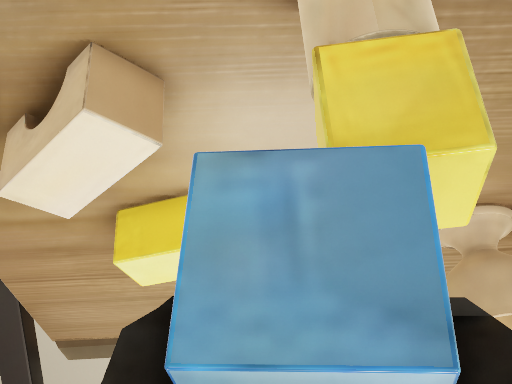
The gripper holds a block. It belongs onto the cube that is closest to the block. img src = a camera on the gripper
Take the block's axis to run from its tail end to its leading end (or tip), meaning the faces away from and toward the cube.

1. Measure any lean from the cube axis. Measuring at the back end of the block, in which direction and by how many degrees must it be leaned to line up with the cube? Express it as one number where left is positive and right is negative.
-5°
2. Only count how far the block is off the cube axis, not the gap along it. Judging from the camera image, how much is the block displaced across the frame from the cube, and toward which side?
17.8 mm toward the left
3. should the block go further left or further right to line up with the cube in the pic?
further right
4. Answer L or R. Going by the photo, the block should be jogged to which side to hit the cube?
R
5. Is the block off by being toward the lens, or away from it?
Toward the lens, 10.6 mm.
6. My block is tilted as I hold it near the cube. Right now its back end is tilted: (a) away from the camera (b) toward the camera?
b
